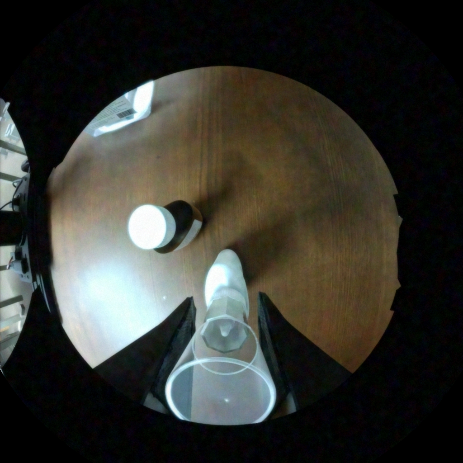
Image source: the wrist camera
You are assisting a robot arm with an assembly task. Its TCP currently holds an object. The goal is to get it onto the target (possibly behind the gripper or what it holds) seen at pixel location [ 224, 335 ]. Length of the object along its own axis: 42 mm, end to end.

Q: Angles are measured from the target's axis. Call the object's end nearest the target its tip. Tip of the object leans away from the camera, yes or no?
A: Yes
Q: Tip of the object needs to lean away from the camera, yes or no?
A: No
